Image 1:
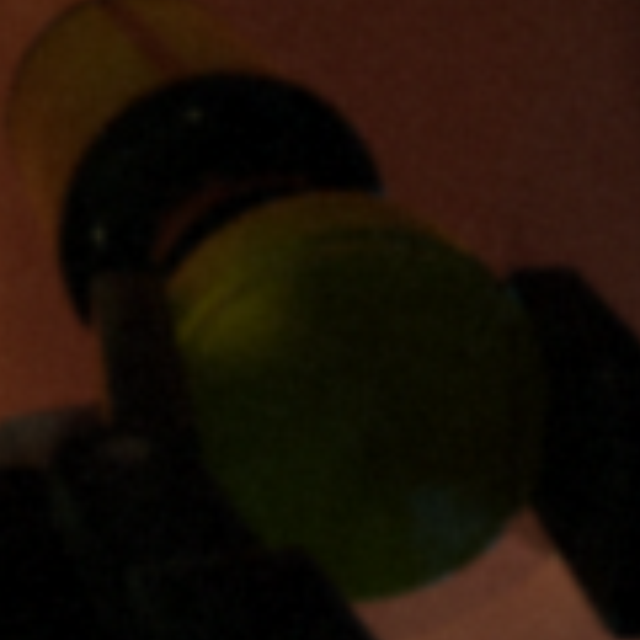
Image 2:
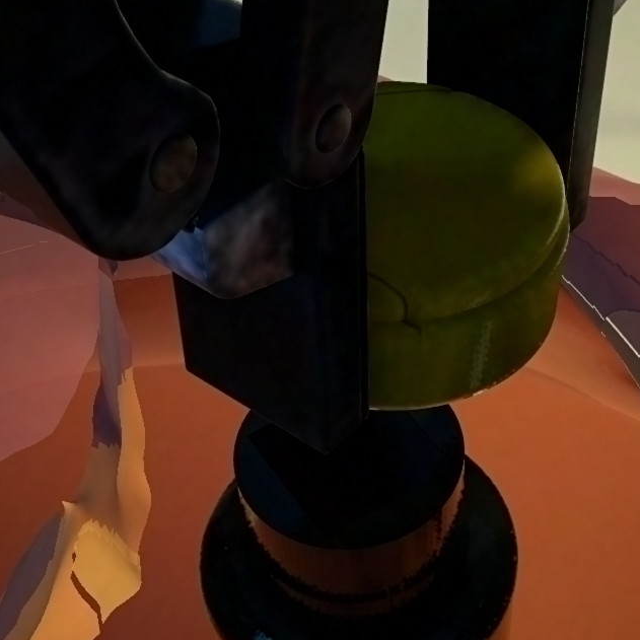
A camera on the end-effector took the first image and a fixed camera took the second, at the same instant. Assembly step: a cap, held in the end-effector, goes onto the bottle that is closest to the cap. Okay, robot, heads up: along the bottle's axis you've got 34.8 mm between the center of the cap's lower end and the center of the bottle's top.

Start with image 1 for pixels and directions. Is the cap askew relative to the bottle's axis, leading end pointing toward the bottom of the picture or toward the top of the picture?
Up

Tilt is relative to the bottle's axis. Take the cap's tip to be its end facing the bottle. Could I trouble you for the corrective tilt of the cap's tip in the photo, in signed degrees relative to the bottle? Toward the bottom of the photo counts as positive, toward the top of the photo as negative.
+2°

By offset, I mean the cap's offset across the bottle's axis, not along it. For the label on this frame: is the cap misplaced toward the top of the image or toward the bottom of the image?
Top

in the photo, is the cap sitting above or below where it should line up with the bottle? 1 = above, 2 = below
1
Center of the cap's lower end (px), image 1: (325, 365)
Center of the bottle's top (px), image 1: (274, 303)
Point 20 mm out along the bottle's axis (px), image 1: (318, 362)
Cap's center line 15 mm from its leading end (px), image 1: (356, 430)
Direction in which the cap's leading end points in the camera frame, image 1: [-0.02, -0.33, 0.95]
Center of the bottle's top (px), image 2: (349, 450)
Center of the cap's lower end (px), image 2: (393, 288)
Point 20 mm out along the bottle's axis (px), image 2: (340, 361)
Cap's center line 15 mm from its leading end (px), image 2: (392, 190)
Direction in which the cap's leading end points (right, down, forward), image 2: [-0.04, 0.69, 0.73]
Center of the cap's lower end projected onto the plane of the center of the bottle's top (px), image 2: (400, 454)
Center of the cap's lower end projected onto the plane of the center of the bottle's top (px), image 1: (246, 260)

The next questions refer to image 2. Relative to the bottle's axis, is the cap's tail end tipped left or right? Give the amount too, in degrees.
Right, 2°
